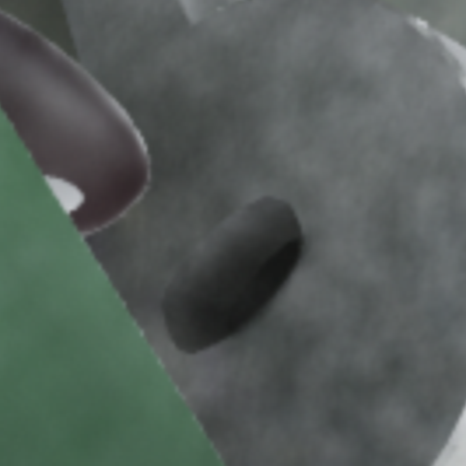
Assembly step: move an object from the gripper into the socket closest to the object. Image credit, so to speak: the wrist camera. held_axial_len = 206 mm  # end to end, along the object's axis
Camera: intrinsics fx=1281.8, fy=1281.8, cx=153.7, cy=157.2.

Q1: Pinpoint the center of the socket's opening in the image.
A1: [229, 275]
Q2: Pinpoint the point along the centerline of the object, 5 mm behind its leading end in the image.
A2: [81, 174]
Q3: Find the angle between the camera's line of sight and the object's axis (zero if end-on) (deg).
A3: 54°
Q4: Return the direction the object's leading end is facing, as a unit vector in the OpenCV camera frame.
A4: [0.74, 0.32, 0.59]
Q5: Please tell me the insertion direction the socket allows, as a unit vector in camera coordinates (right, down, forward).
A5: [0.70, 0.28, 0.66]
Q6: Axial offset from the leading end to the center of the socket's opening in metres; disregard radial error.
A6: 0.0198 m
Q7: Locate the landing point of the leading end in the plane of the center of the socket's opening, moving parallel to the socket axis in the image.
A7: [275, 247]
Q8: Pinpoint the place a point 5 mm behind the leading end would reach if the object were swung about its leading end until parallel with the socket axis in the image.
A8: [83, 177]
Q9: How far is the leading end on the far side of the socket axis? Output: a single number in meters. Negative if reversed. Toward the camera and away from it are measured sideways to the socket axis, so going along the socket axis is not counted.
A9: -0.0046
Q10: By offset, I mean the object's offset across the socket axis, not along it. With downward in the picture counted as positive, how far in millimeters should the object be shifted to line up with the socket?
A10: +4.0 mm
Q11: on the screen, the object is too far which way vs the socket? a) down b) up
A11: b
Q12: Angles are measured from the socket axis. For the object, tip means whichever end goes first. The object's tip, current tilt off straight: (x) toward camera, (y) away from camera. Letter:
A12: x
